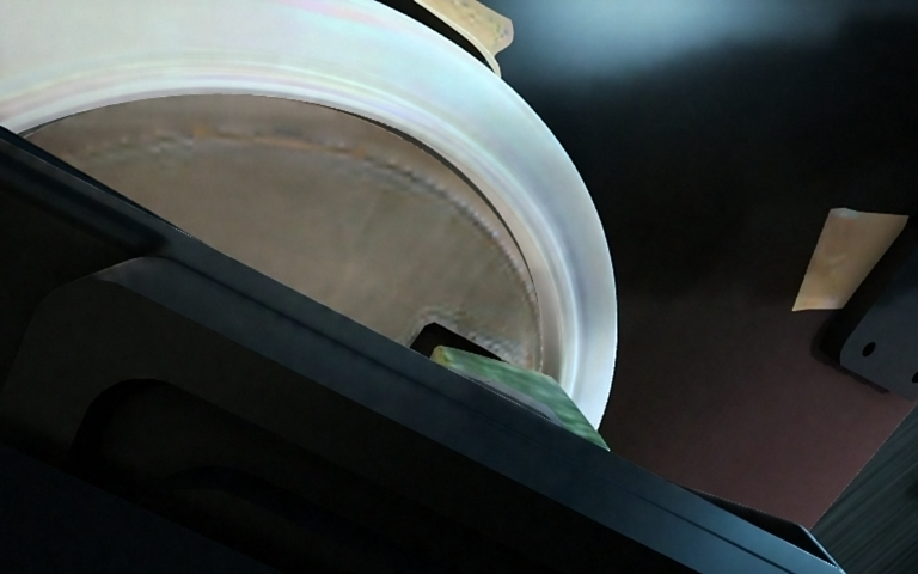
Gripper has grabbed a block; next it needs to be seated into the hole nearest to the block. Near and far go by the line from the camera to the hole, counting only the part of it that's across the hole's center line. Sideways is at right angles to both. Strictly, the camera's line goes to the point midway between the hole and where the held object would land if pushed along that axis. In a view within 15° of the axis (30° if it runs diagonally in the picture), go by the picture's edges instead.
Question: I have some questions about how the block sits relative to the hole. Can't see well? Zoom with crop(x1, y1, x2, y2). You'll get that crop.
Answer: crop(300, 164, 710, 574)
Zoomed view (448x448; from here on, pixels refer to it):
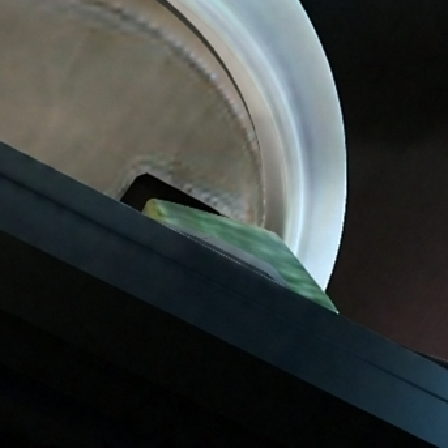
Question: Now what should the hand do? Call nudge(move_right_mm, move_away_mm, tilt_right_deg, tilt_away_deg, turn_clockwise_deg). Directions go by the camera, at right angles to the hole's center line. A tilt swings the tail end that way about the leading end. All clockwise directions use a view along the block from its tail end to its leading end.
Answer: nudge(-4.6, 6.7, 3, 8, 13)
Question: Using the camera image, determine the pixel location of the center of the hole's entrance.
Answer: [152, 264]
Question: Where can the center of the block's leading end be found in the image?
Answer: [185, 276]
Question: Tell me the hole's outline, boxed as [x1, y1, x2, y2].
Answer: [43, 169, 254, 346]
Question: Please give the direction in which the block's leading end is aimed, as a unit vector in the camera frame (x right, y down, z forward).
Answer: [-0.25, -0.35, 0.90]
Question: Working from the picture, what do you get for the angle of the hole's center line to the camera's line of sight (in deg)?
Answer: 42 deg
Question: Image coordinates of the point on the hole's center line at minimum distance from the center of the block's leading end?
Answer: [178, 309]
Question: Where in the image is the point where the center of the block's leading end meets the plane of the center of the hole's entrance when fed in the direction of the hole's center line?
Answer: [158, 233]
